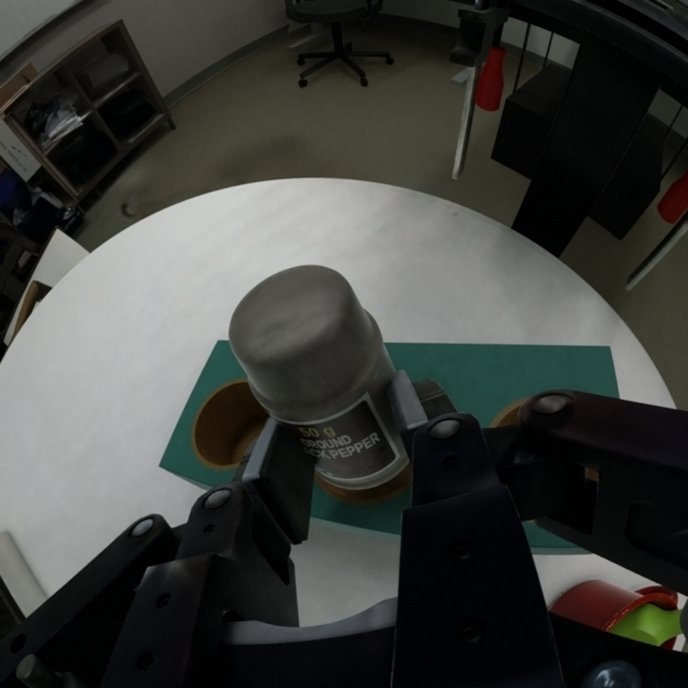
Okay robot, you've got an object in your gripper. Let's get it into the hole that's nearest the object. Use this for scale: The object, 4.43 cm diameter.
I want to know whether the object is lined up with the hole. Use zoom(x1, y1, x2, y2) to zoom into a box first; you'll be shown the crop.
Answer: zoom(190, 290, 500, 600)
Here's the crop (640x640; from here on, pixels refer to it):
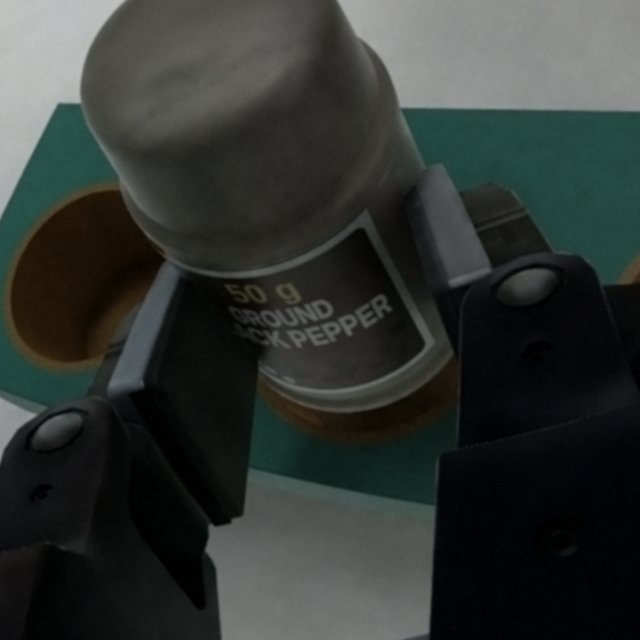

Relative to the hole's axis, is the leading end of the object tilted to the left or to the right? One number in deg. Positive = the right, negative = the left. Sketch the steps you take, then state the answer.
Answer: Leading end at (353,298)
50 mm back along its center line: (255,130)
If it were straight, that would be at (249,143)
The difference has a component of 5.4 px to the right
At about 7.38 px/mm, that's 5.4 / 7.38 = 0.7 mm
Its back end leans asin(0.7 / 50) = 1° that way, so its leading end points to the left
Final answer: -1

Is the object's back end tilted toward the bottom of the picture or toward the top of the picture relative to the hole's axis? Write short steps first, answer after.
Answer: Leading end at (353,298)
50 mm back along its center line: (255,130)
If it were straight, that would be at (249,143)
The difference has a component of 11.8 px toward the top of the picture
At about 6.28 px/mm, that's 11.8 / 6.28 = 1.9 mm
Its back end leans asin(1.9 / 50) = 2° that way, so its leading end points toward the bottom of the picture
Final answer: up

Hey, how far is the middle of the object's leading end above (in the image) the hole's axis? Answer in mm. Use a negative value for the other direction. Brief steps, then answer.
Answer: Leading end at (353,298), hole at (365,315)
Gap along the axis ≈ 16.5 mm
Pushed straight in, it lands at (375,329)
Its miss has a component of 14.7 px toward the bottom of the picture
Scale that way ≈ 4.5 px/mm
Offset = 14.7 / 4.5 = 3.3 mm
Final answer: -3.3
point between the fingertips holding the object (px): (324,276)
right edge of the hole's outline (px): (484,298)
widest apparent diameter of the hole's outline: 238 px
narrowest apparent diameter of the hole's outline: 210 px
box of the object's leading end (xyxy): [241, 197, 474, 413]
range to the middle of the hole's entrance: 14.9 cm
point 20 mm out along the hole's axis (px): (338,275)
